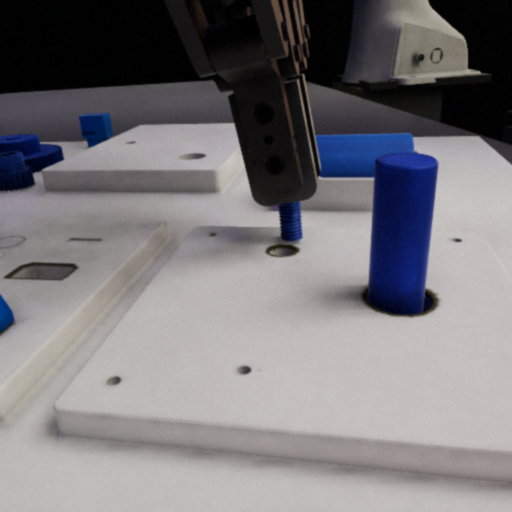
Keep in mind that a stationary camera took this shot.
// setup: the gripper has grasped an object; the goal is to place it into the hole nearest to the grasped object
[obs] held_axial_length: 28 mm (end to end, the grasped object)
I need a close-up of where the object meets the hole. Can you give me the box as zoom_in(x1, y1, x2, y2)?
zoom_in(230, 200, 330, 300)
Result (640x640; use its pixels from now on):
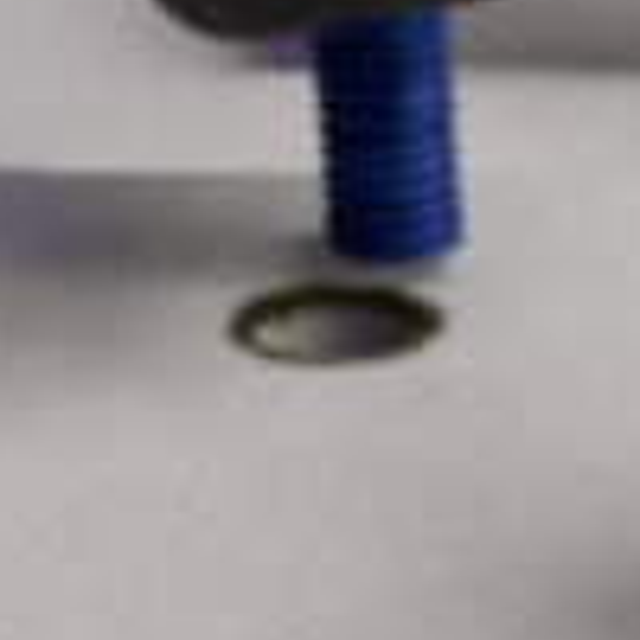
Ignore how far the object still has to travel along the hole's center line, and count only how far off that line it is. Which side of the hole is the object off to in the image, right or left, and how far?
Right, 3.5 mm
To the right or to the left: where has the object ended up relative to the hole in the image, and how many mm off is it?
To the right, 3.5 mm
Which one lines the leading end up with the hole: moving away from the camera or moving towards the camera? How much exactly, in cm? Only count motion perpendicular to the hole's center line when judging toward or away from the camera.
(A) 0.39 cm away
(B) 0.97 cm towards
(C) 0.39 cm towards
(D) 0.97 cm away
B
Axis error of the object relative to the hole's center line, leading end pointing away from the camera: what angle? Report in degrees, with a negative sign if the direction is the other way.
+0.5
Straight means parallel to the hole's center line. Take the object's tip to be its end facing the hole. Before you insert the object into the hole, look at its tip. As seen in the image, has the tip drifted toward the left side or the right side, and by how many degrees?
The right side, 3.6 degrees
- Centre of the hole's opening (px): [335, 322]
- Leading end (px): [395, 242]
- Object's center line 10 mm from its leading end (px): [381, 80]
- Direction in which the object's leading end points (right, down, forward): [0.11, 0.91, 0.41]
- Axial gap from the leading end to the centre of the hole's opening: 0.08 cm
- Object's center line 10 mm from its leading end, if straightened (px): [392, 79]
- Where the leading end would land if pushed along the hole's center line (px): [395, 254]
